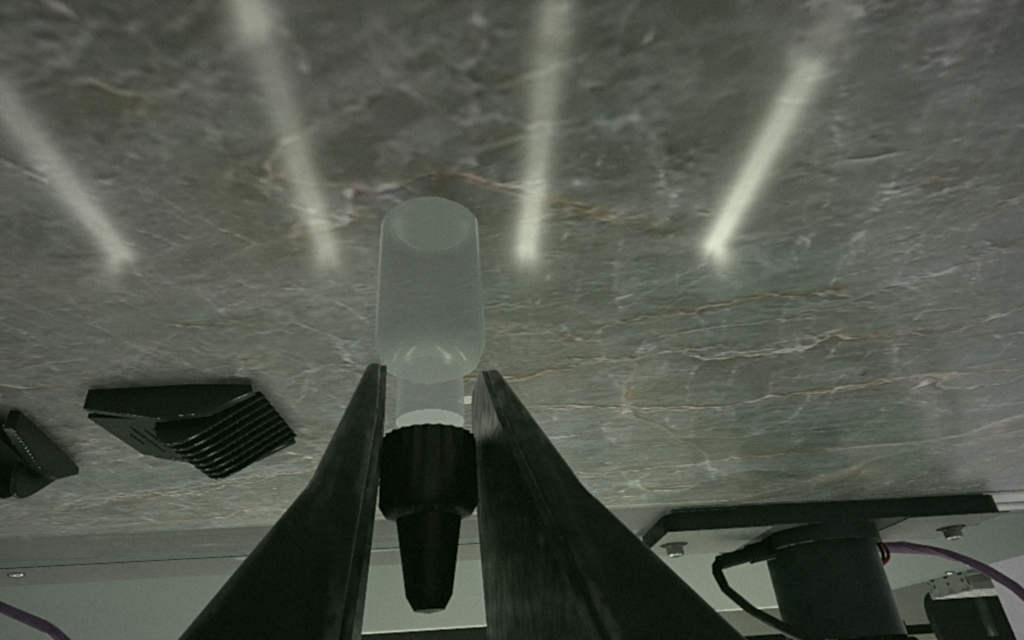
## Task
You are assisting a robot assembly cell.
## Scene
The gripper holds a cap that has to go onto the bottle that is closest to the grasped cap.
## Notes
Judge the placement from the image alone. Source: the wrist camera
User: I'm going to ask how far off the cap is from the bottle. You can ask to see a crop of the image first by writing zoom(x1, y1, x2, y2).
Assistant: zoom(270, 260, 650, 640)
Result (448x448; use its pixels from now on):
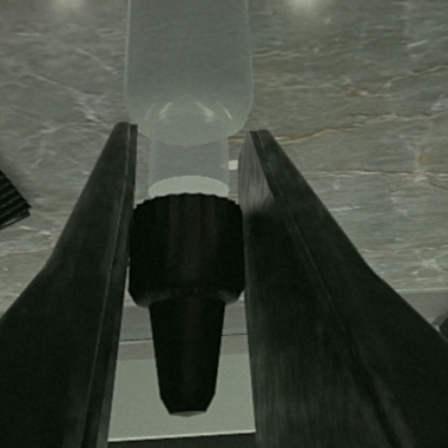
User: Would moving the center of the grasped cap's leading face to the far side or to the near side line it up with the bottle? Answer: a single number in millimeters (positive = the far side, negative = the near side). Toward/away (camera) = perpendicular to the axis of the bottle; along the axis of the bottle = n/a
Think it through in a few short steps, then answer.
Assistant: Leading end at (187, 211), bottle at (188, 191)
Gap along the axis ≈ 4.3 mm
Pushed straight on, it lands at (187, 183)
Its miss has a component of 8.7 px to the near side
Scale that way ≈ 2.69 px/mm
Offset = 8.7 / 2.69 = 3.2 mm
Answer: 3.2
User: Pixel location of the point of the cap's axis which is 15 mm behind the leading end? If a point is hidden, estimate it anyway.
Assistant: (187, 324)
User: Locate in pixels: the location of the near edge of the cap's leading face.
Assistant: (187, 192)
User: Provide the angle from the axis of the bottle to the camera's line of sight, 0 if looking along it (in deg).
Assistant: 68
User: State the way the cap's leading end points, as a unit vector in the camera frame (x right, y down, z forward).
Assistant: [-0.07, -0.87, 0.49]
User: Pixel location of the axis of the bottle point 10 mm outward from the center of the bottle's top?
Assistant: (188, 259)
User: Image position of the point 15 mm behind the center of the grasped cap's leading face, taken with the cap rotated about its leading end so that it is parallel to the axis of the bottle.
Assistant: (186, 323)
